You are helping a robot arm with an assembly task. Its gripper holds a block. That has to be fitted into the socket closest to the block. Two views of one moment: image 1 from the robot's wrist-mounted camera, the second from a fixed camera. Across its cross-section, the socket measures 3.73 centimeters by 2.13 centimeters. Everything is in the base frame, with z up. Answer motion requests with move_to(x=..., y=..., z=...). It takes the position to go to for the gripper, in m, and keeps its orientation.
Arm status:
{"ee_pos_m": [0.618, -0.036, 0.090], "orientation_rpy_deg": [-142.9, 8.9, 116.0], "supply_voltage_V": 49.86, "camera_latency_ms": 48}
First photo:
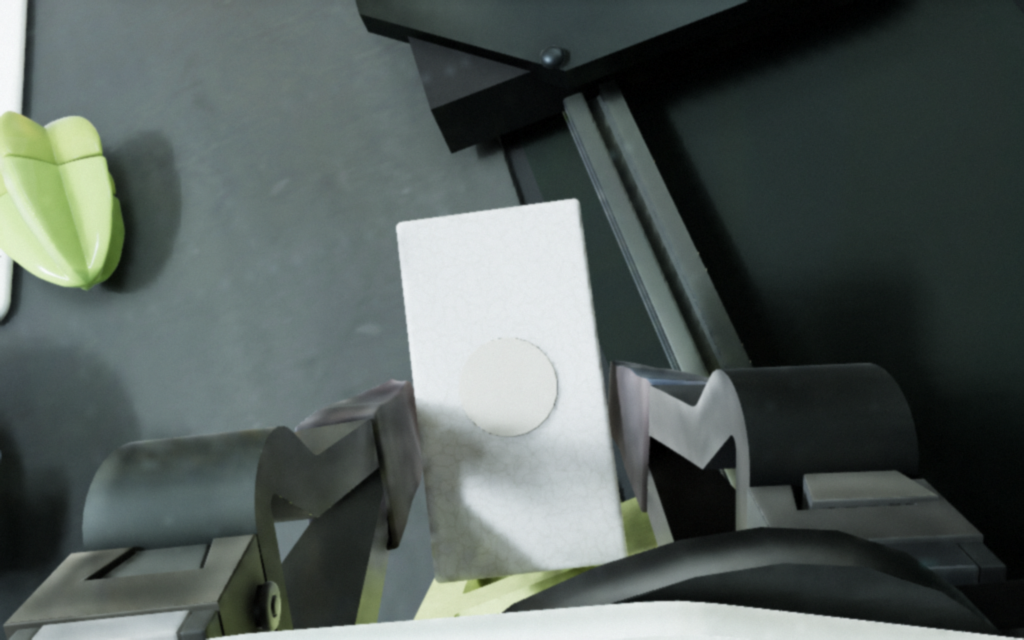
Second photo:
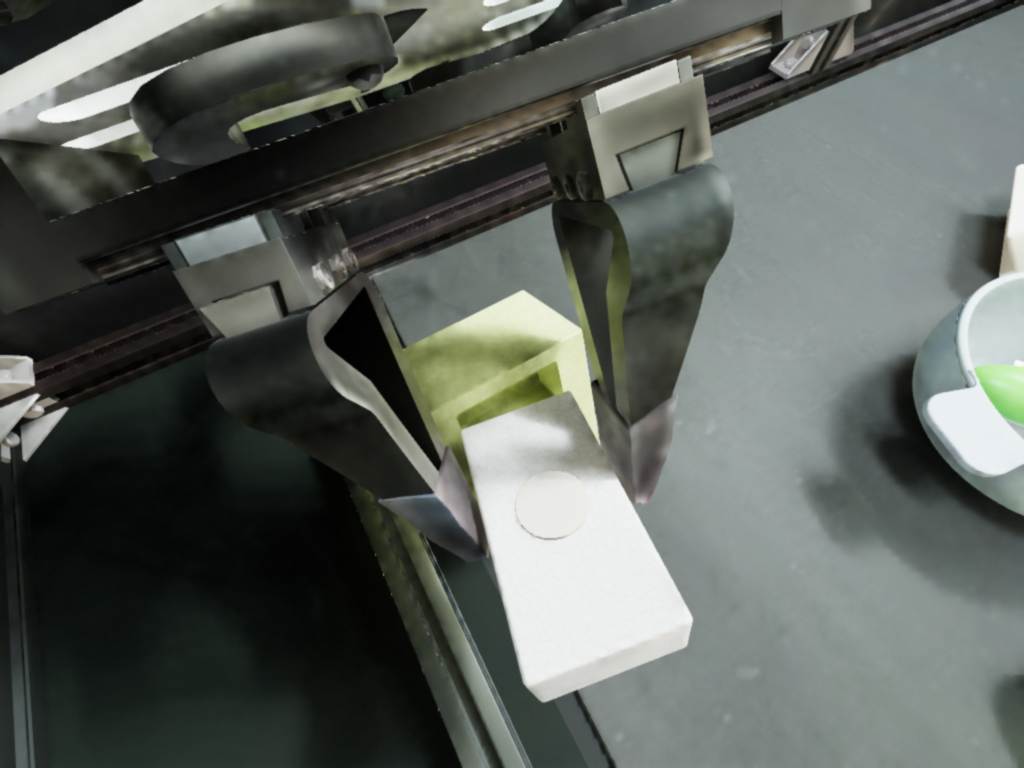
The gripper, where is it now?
[0.618, -0.036, 0.090]
